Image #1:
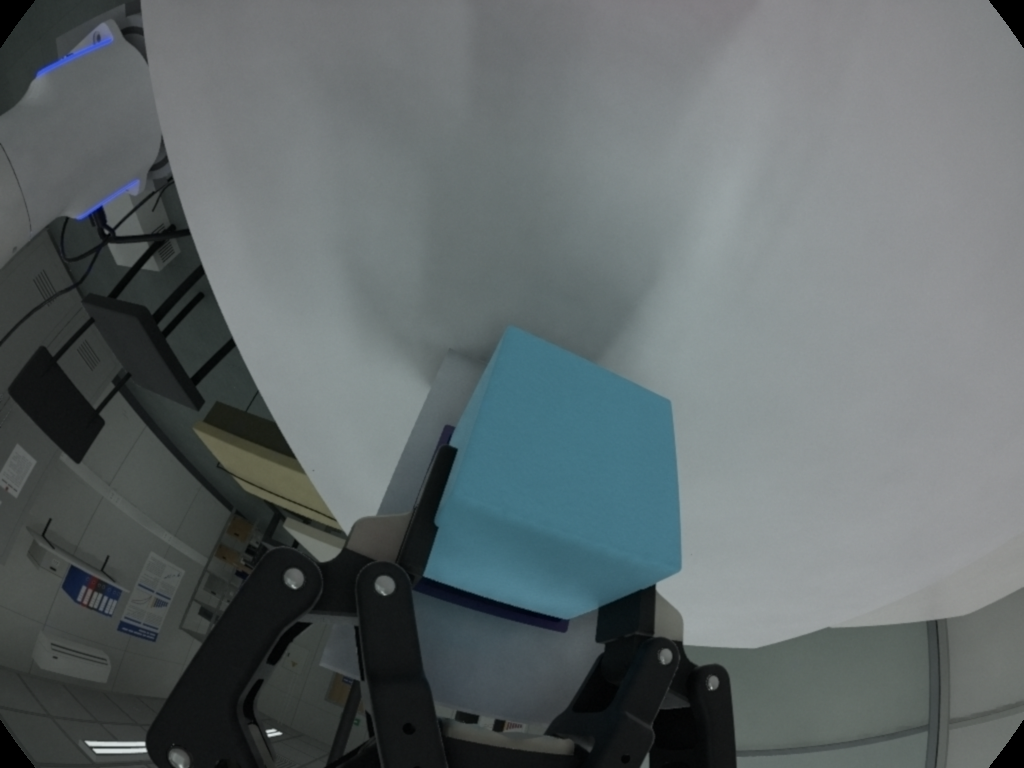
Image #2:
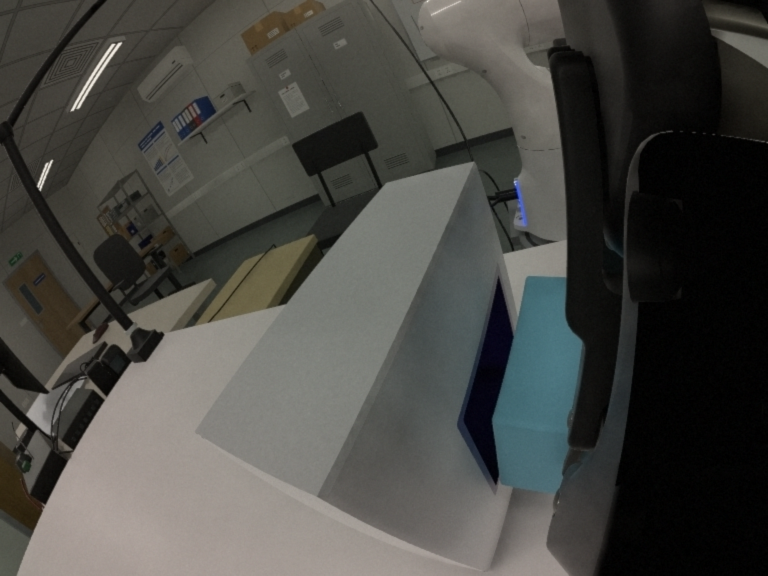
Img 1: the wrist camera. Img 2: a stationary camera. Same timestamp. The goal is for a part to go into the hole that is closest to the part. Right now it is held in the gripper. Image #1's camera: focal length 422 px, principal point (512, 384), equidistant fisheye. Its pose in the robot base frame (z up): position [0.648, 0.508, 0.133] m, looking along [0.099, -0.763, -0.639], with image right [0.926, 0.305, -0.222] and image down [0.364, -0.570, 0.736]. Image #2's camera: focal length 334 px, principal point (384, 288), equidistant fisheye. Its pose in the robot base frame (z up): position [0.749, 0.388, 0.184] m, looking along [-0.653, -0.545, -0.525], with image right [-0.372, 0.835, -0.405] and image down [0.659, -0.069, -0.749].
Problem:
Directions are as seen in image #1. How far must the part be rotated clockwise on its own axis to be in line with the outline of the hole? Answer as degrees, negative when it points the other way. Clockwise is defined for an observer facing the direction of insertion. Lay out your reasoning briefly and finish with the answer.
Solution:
Across its leading end, its midline runs from (430, 493) to (578, 546)
Matched to the hole, that would run from (430, 493) to (578, 546)
So it's rolled about 0°
Final answer: 0
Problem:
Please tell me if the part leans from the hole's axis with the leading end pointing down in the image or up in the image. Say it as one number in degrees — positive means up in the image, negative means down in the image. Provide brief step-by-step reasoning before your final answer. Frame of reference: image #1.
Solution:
Leading end at (507, 523)
50 mm back along its center line: (573, 456)
If it were straight, that would be at (562, 468)
The difference has a component of 14.1 px up in the image
At about 3.27 px/mm, that's 14.1 / 3.27 = 4.3 mm
Its tail end leans asin(4.3 / 50) = 5° that way, so its leading end points down in the image
Final answer: -5
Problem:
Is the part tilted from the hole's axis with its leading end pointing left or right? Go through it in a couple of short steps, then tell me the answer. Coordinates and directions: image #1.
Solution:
Leading end at (507, 523)
50 mm back along its center line: (573, 456)
If it were straight, that would be at (562, 468)
The difference has a component of 12.5 px right
At about 3.35 px/mm, that's 12.5 / 3.35 = 3.7 mm
Its tail end leans asin(3.7 / 50) = 4° that way, so its leading end points left
Final answer: left
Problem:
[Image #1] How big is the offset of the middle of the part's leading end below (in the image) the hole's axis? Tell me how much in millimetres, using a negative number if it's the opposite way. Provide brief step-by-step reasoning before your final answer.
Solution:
Leading end at (507, 523), hole at (502, 526)
Gap along the axis ≈ 6.1 mm
Pushed straight in, it lands at (502, 527)
Its miss has a component of 1.5 px down in the image
Scale that way ≈ 2.46 px/mm
Offset = 1.5 / 2.46 = 0.6 mm
Final answer: 0.6
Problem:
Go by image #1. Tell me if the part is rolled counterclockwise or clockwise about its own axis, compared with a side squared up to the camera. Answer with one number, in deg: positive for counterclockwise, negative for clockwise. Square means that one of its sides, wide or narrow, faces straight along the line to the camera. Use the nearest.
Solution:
29
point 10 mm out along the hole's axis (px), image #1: (510, 518)
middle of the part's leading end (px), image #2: (516, 387)
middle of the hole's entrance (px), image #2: (501, 387)
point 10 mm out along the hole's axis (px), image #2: (526, 388)
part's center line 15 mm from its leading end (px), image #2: (554, 392)
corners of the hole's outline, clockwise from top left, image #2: (498, 273), (520, 369), (496, 486), (462, 420)
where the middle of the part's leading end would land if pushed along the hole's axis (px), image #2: (500, 387)
